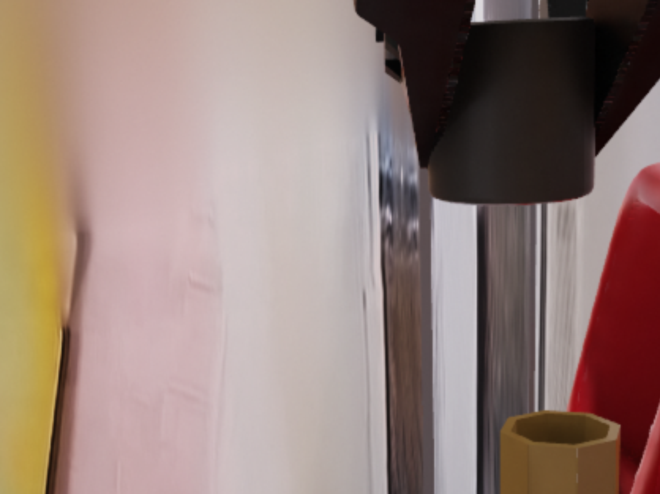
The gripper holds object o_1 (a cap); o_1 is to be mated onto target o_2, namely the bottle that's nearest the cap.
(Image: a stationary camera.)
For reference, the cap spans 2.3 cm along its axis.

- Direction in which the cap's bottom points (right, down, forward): [0.05, 0.97, 0.24]
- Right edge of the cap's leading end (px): [594, 193]
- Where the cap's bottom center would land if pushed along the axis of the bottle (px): [510, 438]
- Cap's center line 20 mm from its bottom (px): [510, 44]
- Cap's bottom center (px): [510, 195]
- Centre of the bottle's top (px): [559, 428]
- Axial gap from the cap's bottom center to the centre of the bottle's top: 35 mm
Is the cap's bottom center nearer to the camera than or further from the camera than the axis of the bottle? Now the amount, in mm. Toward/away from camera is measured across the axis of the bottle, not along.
Nearer, 5 mm
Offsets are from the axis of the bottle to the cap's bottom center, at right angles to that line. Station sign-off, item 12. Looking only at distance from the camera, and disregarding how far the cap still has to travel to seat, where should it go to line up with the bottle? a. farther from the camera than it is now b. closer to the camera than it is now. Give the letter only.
a
